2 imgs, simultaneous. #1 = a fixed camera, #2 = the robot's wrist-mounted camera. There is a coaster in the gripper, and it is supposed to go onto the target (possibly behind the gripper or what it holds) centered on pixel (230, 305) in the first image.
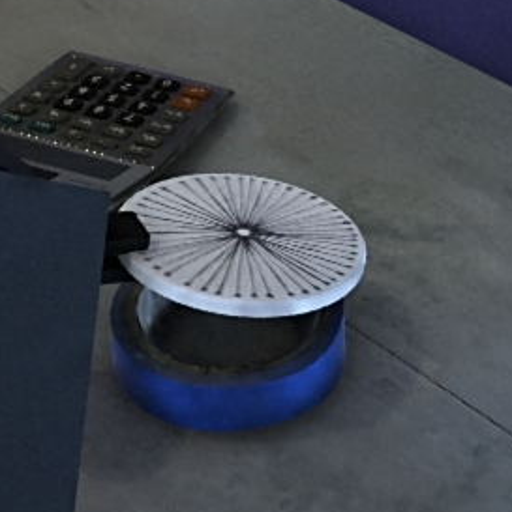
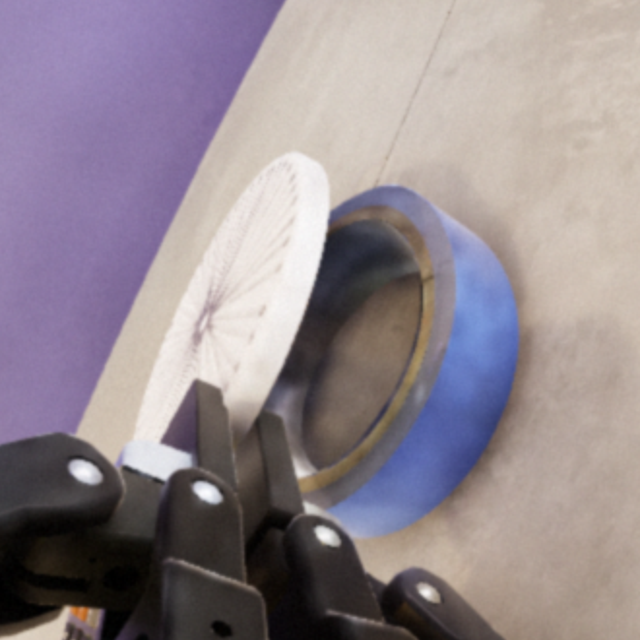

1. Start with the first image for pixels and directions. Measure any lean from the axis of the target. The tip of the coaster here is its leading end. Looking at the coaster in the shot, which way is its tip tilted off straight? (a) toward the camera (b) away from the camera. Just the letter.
a

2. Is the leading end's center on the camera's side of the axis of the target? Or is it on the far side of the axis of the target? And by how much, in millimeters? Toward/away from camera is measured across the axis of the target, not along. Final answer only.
far side, 15.0 mm

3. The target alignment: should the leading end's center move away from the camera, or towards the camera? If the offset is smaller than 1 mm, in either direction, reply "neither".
towards

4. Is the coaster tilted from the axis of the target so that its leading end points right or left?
left

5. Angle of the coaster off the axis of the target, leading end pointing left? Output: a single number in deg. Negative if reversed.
7

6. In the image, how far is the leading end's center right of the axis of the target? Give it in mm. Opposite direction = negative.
4.3

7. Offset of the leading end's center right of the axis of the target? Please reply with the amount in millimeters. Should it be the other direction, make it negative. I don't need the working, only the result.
4.3
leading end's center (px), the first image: (241, 247)
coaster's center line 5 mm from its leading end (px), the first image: (243, 237)
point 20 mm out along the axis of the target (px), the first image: (230, 268)
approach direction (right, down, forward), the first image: [-0.11, 0.84, 0.53]
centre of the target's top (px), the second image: (318, 342)
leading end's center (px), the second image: (229, 334)
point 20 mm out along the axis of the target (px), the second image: (258, 312)
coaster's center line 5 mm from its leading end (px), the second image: (212, 327)
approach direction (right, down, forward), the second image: [0.81, 0.38, 0.44]
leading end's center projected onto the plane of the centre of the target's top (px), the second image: (283, 359)
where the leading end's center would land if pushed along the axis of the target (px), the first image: (240, 281)

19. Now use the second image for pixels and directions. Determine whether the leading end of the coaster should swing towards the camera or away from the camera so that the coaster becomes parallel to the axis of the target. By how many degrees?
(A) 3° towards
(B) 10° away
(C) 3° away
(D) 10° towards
B

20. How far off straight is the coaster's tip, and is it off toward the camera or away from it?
10°, toward the camera
